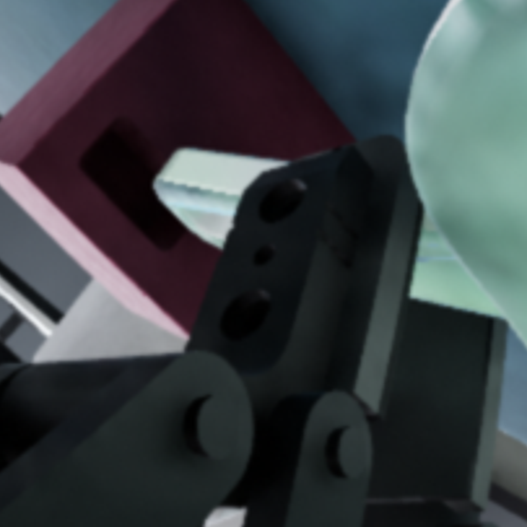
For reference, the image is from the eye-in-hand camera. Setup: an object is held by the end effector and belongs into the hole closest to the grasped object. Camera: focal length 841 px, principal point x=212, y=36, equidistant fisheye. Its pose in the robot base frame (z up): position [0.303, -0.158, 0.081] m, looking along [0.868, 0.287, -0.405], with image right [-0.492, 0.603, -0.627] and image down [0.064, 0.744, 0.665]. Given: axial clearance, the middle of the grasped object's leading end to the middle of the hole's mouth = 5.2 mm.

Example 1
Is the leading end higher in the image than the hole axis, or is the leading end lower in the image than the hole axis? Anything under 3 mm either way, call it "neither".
neither

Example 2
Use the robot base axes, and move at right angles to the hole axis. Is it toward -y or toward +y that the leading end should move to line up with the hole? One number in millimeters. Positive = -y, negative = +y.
5.8

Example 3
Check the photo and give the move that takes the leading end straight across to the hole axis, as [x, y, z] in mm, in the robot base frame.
[0.0, -5.8, 3.0]

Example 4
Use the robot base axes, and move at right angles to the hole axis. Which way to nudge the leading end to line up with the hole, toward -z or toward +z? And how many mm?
+z, 3.0 mm

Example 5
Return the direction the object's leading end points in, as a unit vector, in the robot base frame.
[0.99, -0.10, 0.06]

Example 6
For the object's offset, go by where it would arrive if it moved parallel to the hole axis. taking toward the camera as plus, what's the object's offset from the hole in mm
-6.5 mm

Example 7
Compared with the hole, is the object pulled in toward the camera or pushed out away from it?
Pushed out

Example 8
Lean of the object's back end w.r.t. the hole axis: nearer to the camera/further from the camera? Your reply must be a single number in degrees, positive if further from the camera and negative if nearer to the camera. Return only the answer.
6.7

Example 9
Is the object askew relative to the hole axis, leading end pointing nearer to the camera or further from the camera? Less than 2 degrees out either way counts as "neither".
Nearer
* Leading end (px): x=184, y=196
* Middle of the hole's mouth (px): x=144, y=184
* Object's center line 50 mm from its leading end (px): x=379, y=236
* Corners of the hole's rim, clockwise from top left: x=122, y=110, x=209, y=204, x=165, y=255, x=74, y=162
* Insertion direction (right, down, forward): [-0.49, 0.06, 0.87]
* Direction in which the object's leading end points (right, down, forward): [-0.59, 0.03, 0.81]
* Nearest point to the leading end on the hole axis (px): x=155, y=187
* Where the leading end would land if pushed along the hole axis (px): x=172, y=194
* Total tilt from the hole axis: 6.7 degrees
